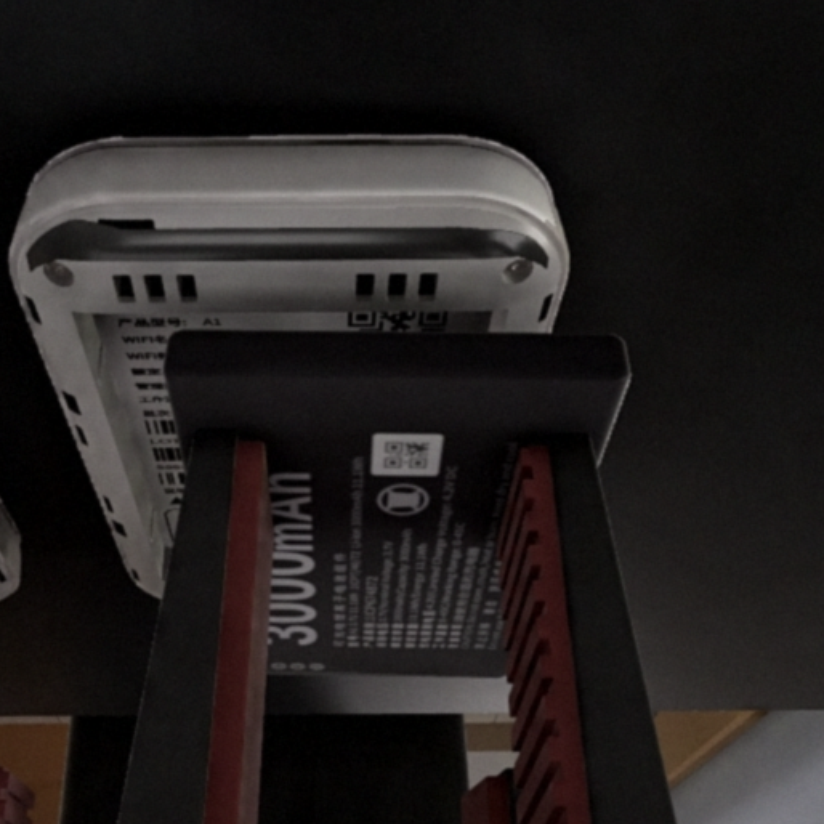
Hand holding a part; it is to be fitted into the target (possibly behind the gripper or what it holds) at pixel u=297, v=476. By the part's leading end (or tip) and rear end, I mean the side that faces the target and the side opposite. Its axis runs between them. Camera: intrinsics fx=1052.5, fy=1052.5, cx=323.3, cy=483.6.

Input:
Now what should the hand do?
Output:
Swing the part's rear end 5° away from the camera, pivoting on its leading end. Shift the part 11.8 mm left and 5.4 mm away from the camera. Then slide it straight in.

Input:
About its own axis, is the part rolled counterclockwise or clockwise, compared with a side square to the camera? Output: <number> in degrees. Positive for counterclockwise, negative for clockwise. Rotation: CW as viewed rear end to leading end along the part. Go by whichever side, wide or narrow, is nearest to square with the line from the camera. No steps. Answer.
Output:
-2
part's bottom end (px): (382, 518)
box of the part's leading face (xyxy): [166, 325, 626, 642]
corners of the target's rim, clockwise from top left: (66, 307), (512, 304), (443, 583), (161, 585)
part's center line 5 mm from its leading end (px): (382, 550)
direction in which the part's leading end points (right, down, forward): [0.02, -0.83, 0.56]
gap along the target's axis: 9.7 mm
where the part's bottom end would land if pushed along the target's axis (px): (379, 456)
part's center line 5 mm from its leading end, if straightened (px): (383, 551)
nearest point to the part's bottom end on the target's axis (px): (297, 537)
